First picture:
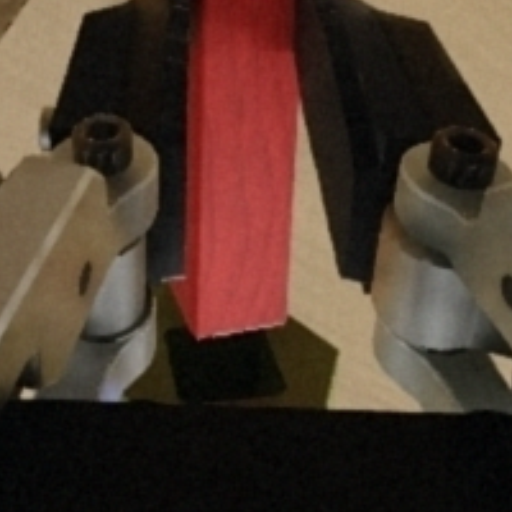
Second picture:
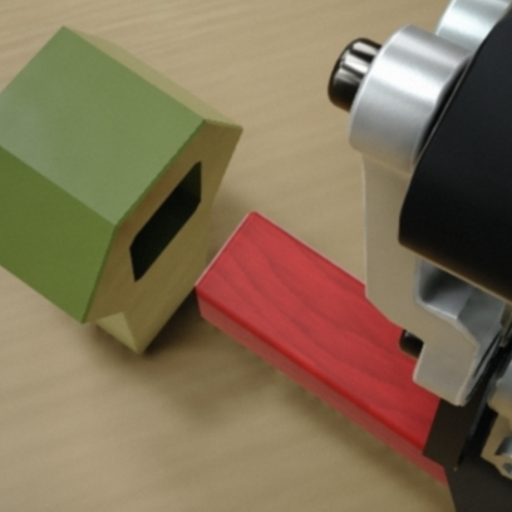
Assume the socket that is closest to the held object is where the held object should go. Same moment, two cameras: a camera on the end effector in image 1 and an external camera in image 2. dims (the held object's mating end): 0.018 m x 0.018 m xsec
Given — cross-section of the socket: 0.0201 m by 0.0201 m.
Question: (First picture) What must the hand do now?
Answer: Twist the held object 6 degrees clockwise, as seen from its back end. Then slide it straight in.
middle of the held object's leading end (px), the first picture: (225, 305)
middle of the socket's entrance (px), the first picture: (222, 359)
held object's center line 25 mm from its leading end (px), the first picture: (230, 182)
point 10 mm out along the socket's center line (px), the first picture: (224, 314)
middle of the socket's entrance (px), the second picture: (167, 222)
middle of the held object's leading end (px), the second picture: (222, 260)
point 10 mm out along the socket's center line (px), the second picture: (213, 254)
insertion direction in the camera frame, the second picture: [-0.81, -0.55, 0.18]
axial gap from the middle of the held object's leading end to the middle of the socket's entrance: 12.1 mm
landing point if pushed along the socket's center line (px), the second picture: (167, 222)
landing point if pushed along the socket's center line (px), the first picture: (222, 359)
